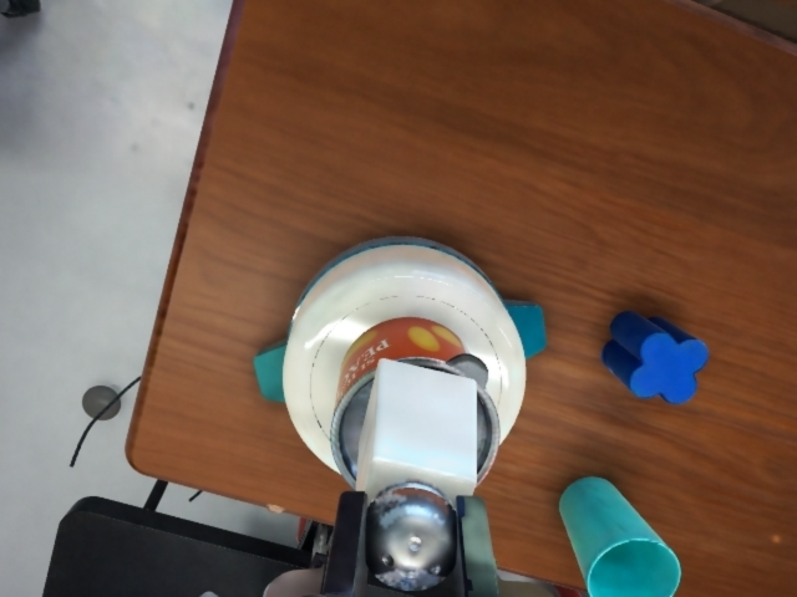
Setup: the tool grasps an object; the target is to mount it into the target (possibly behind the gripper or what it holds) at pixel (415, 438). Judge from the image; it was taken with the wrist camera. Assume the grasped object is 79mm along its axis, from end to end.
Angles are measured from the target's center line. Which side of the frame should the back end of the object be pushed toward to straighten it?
Right

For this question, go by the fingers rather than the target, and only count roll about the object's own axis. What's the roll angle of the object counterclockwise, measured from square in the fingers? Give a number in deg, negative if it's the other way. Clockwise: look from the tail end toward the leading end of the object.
-12

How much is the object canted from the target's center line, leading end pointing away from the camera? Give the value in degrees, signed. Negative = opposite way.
0

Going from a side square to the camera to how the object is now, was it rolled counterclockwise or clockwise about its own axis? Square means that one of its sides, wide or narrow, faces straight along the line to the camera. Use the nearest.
Clockwise

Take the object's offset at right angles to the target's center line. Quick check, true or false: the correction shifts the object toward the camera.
False

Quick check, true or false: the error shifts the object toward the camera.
True
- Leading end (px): (416, 410)
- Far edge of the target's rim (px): (425, 504)
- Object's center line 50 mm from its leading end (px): (413, 493)
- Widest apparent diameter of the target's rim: 152 px
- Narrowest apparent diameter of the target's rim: 136 px
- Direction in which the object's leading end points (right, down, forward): [0.05, -0.27, 0.96]
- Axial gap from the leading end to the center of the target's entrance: 7 mm
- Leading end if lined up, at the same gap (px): (417, 447)
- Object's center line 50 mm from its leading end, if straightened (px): (429, 491)
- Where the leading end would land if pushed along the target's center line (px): (415, 402)
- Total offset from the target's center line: 15 mm
